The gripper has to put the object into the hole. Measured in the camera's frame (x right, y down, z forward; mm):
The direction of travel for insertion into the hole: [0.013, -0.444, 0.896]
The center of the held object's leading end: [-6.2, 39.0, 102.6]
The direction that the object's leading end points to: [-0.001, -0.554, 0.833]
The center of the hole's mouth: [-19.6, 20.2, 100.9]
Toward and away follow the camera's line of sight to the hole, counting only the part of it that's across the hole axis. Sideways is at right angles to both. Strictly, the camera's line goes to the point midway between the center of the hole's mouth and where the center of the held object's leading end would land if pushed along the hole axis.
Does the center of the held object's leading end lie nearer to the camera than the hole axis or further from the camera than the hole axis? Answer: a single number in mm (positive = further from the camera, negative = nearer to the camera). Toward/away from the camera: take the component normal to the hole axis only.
14.7
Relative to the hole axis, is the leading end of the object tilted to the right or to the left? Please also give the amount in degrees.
left, 2 degrees
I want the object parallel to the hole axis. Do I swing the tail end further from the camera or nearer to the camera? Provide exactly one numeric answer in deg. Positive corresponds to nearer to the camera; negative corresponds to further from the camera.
7
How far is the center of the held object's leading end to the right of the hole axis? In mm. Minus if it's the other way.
16.6
